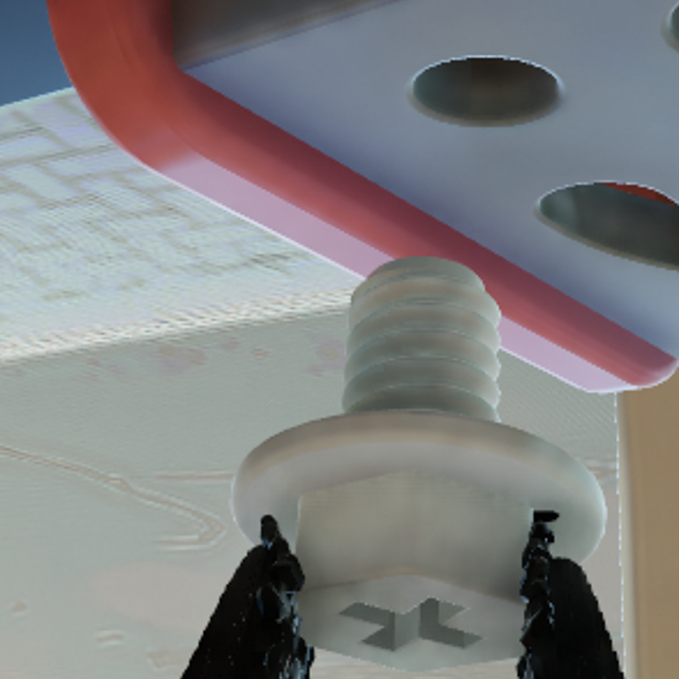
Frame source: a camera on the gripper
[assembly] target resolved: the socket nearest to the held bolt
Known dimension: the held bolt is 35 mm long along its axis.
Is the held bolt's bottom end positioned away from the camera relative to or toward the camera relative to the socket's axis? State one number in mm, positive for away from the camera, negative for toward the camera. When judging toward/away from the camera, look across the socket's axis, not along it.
-2
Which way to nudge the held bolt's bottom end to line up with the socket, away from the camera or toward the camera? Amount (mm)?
away, 2 mm
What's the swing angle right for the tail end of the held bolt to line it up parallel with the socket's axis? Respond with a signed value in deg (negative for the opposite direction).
0
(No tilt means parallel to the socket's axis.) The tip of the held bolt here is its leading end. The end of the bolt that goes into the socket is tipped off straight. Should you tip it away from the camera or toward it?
toward
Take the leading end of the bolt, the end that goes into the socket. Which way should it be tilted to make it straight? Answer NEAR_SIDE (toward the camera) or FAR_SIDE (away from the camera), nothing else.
NEAR_SIDE
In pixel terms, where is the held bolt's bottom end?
[420, 291]
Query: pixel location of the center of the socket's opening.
[485, 92]
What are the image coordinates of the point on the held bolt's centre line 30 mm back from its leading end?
[409, 571]
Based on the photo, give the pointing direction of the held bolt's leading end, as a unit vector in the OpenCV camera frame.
[0.09, -0.79, 0.60]
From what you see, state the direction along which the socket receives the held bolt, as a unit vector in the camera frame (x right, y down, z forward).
[0.06, -0.92, 0.38]
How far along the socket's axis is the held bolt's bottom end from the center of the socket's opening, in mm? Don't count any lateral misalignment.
24 mm
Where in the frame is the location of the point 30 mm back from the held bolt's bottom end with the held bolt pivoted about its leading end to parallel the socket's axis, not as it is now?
[413, 595]
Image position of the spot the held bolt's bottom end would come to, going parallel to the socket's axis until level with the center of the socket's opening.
[425, 82]
